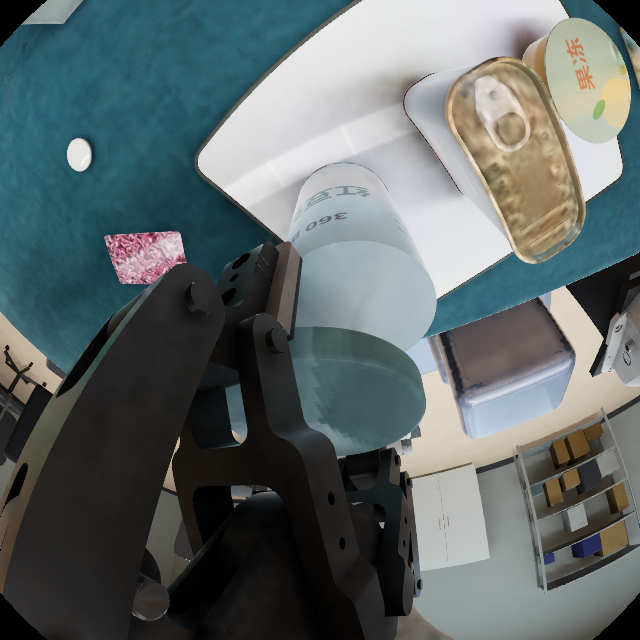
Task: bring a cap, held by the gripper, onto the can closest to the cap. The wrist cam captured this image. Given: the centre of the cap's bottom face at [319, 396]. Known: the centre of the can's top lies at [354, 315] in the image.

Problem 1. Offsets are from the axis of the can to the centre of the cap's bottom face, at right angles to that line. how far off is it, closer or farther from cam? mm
farther, 5.9 mm

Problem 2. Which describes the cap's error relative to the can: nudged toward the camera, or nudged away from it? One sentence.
It's nudged away from the camera.

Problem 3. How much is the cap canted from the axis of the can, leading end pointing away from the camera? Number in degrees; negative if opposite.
-1
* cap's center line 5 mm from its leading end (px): [319, 409]
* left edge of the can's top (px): [271, 317]
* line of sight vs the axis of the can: 43°
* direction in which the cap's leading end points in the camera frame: [0.03, -0.69, 0.72]
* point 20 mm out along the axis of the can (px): [358, 355]
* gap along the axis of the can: 32.2 mm
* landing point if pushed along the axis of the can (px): [322, 327]
